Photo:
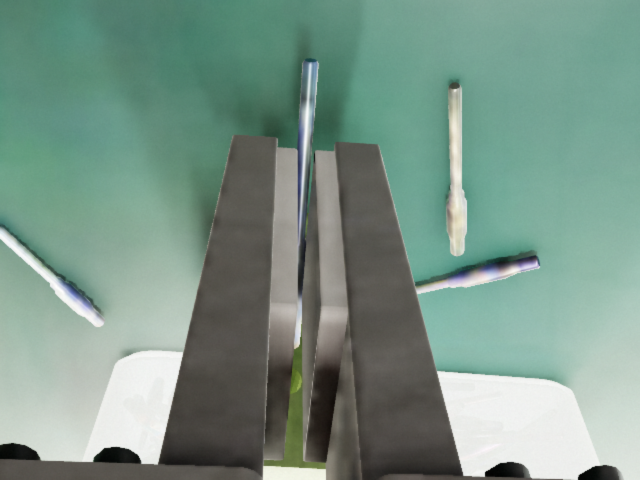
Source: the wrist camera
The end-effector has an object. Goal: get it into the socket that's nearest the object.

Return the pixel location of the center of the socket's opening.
[287, 380]

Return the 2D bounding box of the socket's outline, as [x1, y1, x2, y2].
[272, 366, 301, 394]

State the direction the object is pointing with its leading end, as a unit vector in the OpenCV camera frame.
[-0.08, 0.85, 0.52]

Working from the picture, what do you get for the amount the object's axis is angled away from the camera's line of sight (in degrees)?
50°

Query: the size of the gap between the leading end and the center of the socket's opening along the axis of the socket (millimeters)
11.2 mm

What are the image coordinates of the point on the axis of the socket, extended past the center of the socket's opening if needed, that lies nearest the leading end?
[293, 355]

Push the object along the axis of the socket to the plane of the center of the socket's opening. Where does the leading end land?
[284, 370]

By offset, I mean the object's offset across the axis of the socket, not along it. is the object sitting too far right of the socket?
no

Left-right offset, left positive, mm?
0.9 mm

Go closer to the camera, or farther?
Closer.

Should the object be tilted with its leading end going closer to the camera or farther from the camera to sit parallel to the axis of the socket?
Farther

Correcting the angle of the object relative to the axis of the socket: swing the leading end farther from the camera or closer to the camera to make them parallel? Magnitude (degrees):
Farther, 24°

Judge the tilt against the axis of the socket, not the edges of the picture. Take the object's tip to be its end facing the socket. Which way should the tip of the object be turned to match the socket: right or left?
Left

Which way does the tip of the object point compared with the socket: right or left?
Right

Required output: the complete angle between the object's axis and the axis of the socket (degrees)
25°
